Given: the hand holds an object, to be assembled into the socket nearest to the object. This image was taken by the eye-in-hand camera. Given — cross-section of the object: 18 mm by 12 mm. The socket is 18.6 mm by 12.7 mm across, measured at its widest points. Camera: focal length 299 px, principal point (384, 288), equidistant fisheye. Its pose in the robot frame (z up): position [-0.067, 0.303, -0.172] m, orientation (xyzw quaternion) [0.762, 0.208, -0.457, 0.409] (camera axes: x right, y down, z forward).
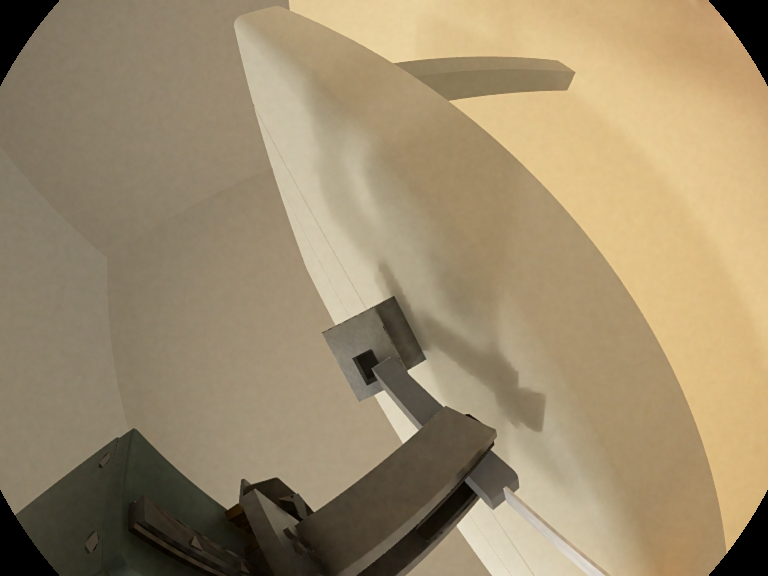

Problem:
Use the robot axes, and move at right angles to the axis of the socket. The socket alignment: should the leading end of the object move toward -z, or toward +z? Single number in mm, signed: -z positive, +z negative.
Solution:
-7.4

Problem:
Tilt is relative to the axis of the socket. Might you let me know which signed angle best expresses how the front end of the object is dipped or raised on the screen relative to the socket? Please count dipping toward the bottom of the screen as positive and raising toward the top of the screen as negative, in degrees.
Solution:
-16°

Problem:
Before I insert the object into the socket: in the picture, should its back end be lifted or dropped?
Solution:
Lifted

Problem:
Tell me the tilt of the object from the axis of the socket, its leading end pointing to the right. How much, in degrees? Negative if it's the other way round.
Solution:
-24

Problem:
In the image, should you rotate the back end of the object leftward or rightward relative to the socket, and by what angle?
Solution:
Leftward, 24°

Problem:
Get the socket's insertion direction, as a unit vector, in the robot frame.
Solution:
[-0.50, -0.84, -0.22]

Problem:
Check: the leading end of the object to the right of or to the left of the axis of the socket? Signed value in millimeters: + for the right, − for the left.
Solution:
+8.9

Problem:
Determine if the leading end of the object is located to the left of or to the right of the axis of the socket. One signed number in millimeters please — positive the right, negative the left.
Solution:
+8.9

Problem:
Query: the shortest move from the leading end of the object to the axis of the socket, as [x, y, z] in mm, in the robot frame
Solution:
[-4.8, 0.9, 7.4]
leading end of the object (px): (384, 370)
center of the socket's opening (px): (369, 367)
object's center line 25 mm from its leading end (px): (405, 393)
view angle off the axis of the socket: 13 degrees
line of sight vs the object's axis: 38 degrees

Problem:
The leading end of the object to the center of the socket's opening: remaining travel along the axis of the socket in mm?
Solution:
Can't tell exactly from nearly end-on: roughly 0 to 11 mm. A look from the side would help.
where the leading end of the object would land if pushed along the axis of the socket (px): (384, 368)
